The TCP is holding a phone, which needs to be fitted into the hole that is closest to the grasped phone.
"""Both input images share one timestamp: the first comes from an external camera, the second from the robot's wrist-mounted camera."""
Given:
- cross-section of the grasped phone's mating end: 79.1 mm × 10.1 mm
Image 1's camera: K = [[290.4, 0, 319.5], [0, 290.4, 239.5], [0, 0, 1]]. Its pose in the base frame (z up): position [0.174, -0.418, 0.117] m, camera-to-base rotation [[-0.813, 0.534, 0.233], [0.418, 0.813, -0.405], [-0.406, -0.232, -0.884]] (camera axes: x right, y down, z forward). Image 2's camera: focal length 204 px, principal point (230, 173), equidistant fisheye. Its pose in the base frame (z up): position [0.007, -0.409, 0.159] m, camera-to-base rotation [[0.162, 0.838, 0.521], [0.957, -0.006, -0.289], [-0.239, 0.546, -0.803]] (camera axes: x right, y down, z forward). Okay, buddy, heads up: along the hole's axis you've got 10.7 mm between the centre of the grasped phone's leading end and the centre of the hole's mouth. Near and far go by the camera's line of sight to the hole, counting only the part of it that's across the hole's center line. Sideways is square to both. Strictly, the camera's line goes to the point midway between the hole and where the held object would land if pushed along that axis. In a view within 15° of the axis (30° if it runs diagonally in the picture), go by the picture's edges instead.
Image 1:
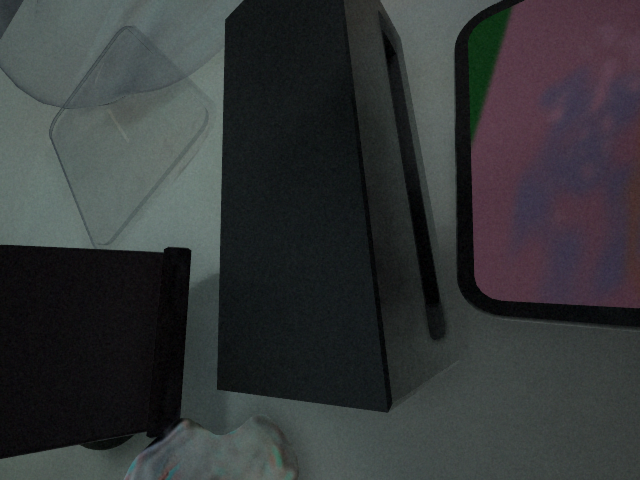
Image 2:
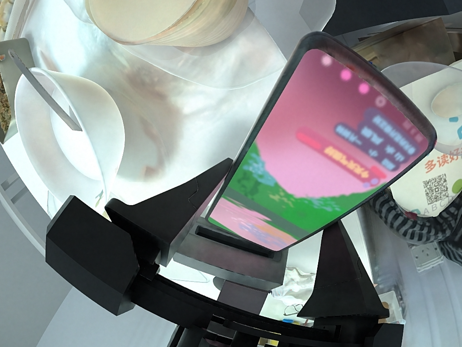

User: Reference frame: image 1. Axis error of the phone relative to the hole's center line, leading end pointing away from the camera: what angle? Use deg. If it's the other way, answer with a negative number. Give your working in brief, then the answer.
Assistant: If it were straight, the phone would be seen about 83° from end-on
It's seen about 79° from end-on
Its back end leans 83 - 79 = 4° closer to the camera, so its leading end points farther from the camera
Answer: 4
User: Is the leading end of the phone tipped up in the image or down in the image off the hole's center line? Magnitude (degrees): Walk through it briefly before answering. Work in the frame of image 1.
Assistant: Leading end at (457, 160)
20 mm back along its center line: (555, 139)
If it were straight, that would be at (553, 127)
The difference has a component of 11.9 px down in the image
At about 4.55 px/mm, that's 11.9 / 4.55 = 2.6 mm
Its back end leans asin(2.6 / 20) = 7° that way, so its leading end points up in the image
Answer: 7° up
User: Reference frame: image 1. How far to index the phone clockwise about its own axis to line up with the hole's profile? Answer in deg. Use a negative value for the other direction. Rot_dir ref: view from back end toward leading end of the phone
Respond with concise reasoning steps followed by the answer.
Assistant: Across its leading end, its midline runs from (455, 47) to (459, 298)
Matched to the hole, that would run from (454, 42) to (461, 298)
So it's rolled about 3° clockwise
Answer: -3
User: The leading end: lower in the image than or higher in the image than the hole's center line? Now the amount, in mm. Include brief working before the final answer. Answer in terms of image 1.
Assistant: Leading end at (457, 160), hole at (408, 156)
Gap along the axis ≈ 10.7 mm
Pushed straight in, it lands at (417, 174)
Its miss has a component of 20.1 px down in the image
Scale that way ≈ 3.64 px/mm
Offset = 20.1 / 3.64 = 5.5 mm
Answer: 5.5 mm lower
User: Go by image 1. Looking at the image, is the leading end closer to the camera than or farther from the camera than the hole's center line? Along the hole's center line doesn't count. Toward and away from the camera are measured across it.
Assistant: farther
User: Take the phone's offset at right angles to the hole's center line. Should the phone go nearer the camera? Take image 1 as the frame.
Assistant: Yes
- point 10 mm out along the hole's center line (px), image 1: (447, 141)
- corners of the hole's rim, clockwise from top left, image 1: (381, 27), (396, 52), (440, 307), (426, 307)
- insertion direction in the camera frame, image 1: [-0.80, 0.21, 0.57]
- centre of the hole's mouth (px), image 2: (235, 242)
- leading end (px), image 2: (242, 234)
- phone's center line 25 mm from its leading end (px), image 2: (253, 225)
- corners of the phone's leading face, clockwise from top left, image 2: (210, 214), (276, 244), (274, 252), (206, 222)
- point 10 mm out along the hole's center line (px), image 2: (237, 238)
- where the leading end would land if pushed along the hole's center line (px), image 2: (240, 238)
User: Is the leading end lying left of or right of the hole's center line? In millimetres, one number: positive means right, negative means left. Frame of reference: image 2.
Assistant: 2.1
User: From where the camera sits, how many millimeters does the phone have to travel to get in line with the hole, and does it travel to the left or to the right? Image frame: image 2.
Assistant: 2.1 mm, to the left
